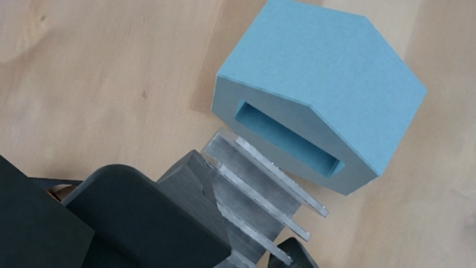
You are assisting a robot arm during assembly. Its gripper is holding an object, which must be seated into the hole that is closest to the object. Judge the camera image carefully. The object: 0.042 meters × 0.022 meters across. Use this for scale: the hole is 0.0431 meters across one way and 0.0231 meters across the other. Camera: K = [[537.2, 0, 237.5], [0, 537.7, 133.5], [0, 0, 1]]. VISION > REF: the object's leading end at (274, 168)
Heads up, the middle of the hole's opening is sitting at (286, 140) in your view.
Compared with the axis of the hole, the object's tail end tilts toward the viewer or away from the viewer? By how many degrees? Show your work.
Leading end at (274, 168)
20 mm back along its center line: (237, 216)
If it were straight, that would be at (243, 219)
The difference has a component of 2.1 px away from the viewer
At about 0.54 px/mm, that's 2.1 / 0.54 = 3.9 mm
Its tail end leans asin(3.9 / 20) = 11° that way, so its leading end points toward the viewer
Answer: Away, 11°
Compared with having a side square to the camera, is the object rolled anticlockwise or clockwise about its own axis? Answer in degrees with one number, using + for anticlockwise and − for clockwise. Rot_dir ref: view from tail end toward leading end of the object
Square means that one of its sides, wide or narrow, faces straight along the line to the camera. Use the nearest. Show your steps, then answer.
Across its leading end, its midline runs from (229, 130) to (315, 204)
Square to the camera, that would run from (225, 130) to (325, 208)
So it's rolled about 27° clockwise
Answer: -27
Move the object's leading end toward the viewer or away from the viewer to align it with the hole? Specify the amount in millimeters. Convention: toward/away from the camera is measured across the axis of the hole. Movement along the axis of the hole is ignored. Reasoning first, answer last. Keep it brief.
Leading end at (274, 168), hole at (286, 140)
Gap along the axis ≈ 15.2 mm
Pushed straight in, it lands at (297, 132)
Its miss has a component of 12.3 px toward the viewer
Scale that way ≈ 0.98 px/mm
Offset = 12.3 / 0.98 = 12.6 mm
Answer: Away, 12.6 mm
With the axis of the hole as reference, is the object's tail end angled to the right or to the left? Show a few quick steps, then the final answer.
Leading end at (274, 168)
20 mm back along its center line: (237, 216)
If it were straight, that would be at (243, 219)
The difference has a component of 6.3 px to the left
At about 3.08 px/mm, that's 6.3 / 3.08 = 2.0 mm
Its tail end leans asin(2.0 / 20) = 6° that way, so its leading end points to the right
Answer: Left
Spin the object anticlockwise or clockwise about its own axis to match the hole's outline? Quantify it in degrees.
Anticlockwise, 26°
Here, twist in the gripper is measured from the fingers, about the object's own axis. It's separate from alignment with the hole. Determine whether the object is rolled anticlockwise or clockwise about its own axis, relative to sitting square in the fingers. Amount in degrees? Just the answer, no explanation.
Clockwise, 1°
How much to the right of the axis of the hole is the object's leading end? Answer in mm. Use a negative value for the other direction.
+1.6
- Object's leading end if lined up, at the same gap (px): (265, 174)
